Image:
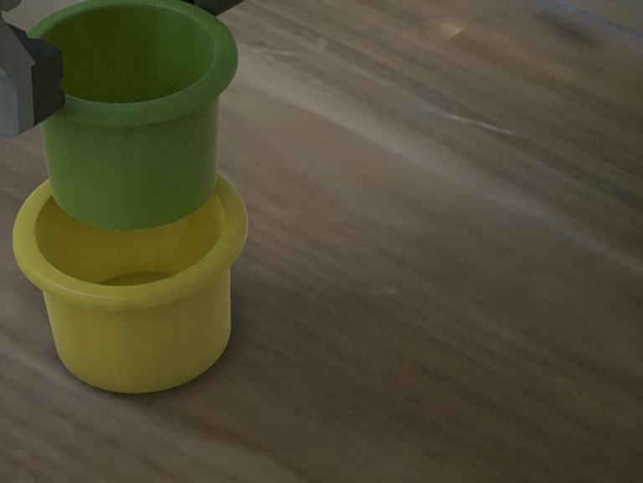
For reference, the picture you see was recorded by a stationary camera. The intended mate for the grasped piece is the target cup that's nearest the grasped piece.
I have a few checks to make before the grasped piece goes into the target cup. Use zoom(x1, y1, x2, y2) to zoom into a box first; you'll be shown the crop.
zoom(0, 10, 400, 410)
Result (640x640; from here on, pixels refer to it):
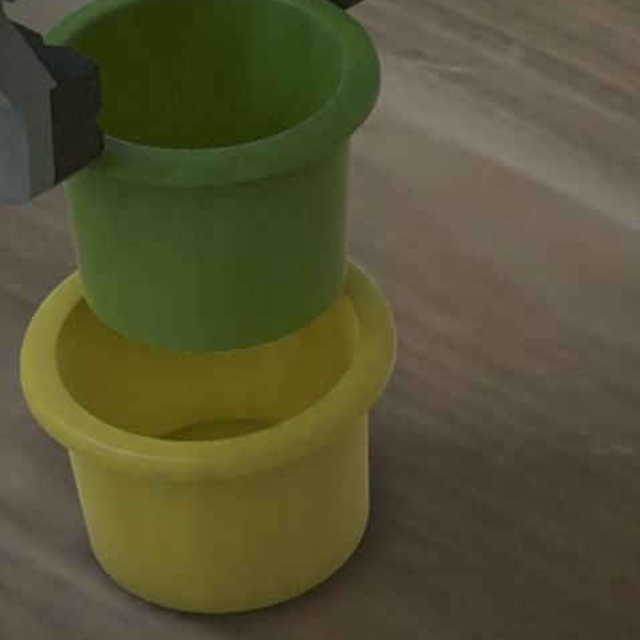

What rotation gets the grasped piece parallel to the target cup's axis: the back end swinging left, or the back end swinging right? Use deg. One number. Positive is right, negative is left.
-2

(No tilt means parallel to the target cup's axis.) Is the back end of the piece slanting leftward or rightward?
It slants rightward.

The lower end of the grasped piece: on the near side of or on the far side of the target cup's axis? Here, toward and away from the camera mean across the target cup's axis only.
far side

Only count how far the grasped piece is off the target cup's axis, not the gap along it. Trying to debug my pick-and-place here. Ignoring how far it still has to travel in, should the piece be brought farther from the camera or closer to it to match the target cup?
Closer

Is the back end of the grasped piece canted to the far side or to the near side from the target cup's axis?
far side

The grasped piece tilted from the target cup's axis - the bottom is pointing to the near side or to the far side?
near side

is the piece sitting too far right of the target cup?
yes
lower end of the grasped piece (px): (214, 274)
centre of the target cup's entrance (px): (207, 338)
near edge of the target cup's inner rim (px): (219, 437)
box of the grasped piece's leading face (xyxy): [81, 198, 347, 355]
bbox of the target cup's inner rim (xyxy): [55, 244, 358, 439]
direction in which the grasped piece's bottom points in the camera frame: [0.01, 0.79, 0.61]
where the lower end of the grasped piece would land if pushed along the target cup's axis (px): (216, 295)
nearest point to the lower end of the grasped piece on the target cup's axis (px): (204, 317)
